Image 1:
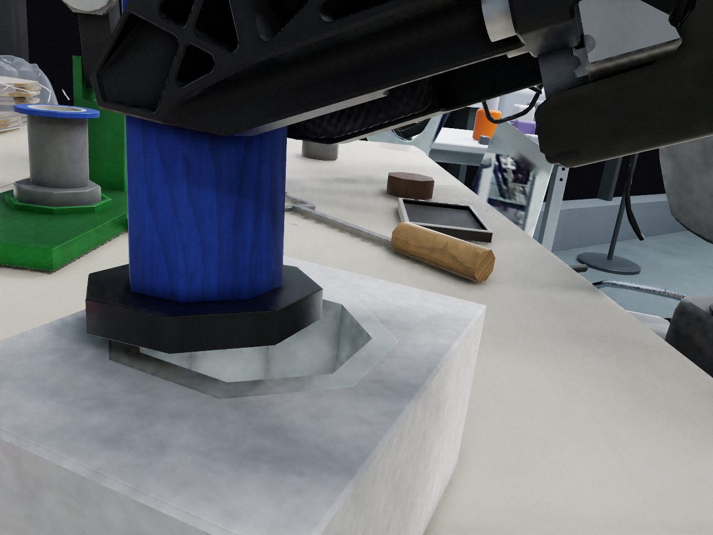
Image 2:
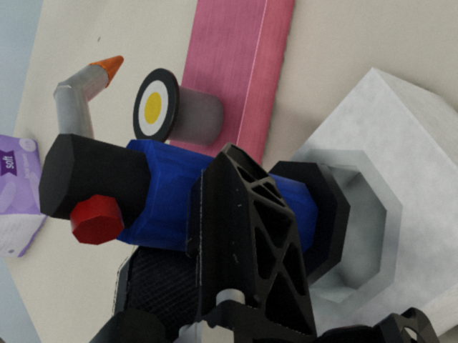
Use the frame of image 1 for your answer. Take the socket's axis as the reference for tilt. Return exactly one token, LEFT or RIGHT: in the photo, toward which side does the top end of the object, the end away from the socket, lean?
LEFT
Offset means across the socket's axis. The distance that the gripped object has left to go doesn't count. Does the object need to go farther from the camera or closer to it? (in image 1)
Farther from the camera, by 1.7 mm.
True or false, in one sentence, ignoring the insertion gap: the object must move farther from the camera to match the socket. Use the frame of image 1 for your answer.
True, it must move farther from the camera.
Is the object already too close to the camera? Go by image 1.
Yes
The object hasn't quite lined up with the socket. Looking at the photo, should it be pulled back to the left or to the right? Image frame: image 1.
It should be pulled back to the right.
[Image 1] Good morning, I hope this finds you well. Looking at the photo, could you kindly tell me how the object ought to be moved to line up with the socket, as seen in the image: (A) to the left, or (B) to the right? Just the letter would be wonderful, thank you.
B
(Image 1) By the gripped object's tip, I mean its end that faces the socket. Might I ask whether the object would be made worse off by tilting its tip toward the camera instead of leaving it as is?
Yes
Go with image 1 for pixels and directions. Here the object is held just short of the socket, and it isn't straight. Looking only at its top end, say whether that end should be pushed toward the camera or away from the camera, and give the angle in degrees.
Toward the camera, 5°
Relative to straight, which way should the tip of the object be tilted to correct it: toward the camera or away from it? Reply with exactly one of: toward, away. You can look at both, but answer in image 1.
away
